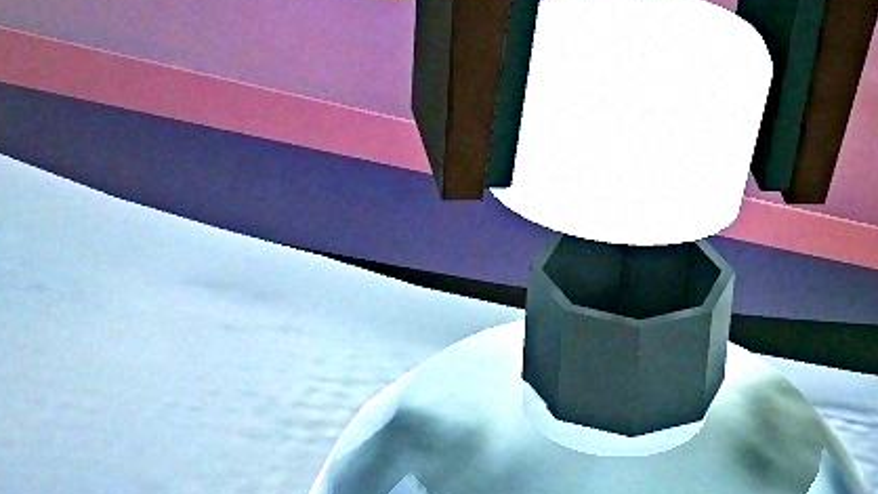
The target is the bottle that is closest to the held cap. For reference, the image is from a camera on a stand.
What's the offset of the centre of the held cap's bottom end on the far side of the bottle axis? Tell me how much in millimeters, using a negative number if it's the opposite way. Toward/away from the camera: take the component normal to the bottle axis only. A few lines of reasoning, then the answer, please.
Lower end at (612, 186), bottle at (630, 270)
Gap along the axis ≈ 18.8 mm
Pushed straight on, it lands at (601, 331)
Its miss has a component of 63.2 px towards the camera
Scale that way ≈ 4.84 px/mm
Offset = 63.2 / 4.84 = 13.1 mm
Final answer: -13.1
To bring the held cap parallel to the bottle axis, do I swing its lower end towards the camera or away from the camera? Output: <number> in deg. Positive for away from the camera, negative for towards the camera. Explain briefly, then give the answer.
Lower end at (612, 186)
10 mm back along its center line: (625, 102)
If it were straight, that would be at (619, 107)
The difference has a component of 5.3 px away from the camera
At about 4.68 px/mm, that's 5.3 / 4.68 = 1.1 mm
Its top leans asin(1.1 / 10) = 6° that way, so its lower end points towards the camera
Final answer: 6
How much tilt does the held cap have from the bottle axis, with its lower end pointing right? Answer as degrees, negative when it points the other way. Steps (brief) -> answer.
Lower end at (612, 186)
10 mm back along its center line: (625, 102)
If it were straight, that would be at (619, 107)
The difference has a component of 6.0 px right
At about 9.34 px/mm, that's 6.0 / 9.34 = 0.6 mm
Its top leans asin(0.6 / 10) = 3° that way, so its lower end points left
Final answer: -3
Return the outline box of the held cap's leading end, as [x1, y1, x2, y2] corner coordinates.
[484, 131, 740, 245]
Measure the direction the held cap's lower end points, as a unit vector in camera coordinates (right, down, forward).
[-0.14, 0.89, 0.44]
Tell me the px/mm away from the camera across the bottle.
4.7
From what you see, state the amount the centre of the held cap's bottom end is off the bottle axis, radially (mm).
13.3 mm
